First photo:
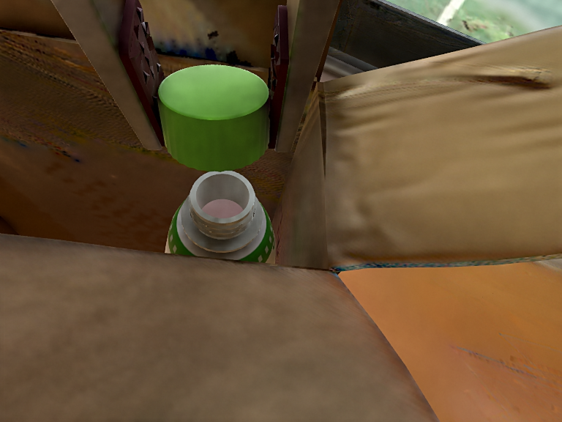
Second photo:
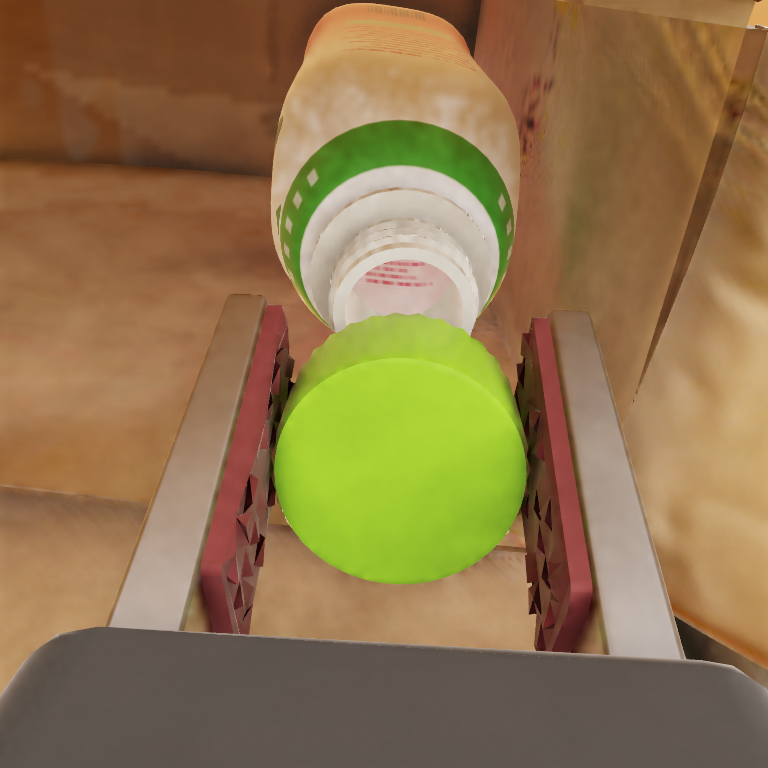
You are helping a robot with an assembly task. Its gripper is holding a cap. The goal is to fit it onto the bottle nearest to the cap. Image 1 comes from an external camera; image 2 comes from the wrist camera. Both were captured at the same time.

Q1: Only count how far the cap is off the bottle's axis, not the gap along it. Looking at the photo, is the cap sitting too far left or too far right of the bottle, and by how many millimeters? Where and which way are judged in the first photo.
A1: Too far left, 1.8 mm
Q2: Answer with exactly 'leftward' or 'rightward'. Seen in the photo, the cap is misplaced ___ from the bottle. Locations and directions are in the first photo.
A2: leftward
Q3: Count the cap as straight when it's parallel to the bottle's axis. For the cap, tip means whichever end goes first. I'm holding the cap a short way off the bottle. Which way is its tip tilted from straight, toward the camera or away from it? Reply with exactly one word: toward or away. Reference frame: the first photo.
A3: toward
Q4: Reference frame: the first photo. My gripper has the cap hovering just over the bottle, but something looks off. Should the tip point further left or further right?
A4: Further left.
